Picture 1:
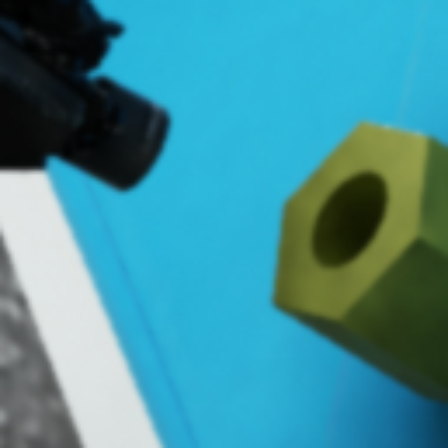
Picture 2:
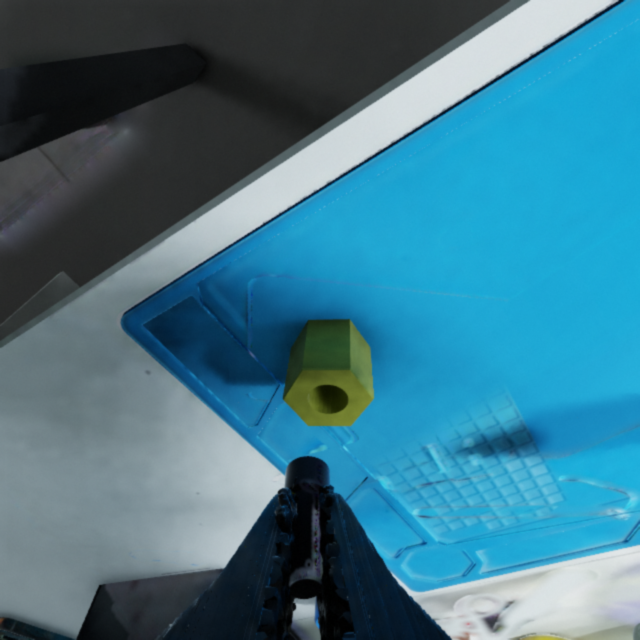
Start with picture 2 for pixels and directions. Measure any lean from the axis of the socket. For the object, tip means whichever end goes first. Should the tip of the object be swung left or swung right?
It should be swung right.

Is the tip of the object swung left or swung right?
It's swung left.

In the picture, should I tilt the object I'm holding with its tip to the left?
No

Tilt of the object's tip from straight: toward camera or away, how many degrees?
Away, 10°

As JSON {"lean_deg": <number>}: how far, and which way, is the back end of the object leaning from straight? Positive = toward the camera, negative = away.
{"lean_deg": 10}

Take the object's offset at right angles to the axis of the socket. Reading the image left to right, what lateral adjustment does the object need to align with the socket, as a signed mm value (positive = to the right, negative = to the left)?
+4.1 mm

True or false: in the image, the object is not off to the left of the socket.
False

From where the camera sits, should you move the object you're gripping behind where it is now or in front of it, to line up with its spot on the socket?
Behind

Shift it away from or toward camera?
Away

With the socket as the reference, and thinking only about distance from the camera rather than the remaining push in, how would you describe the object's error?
Closer to the camera than the target
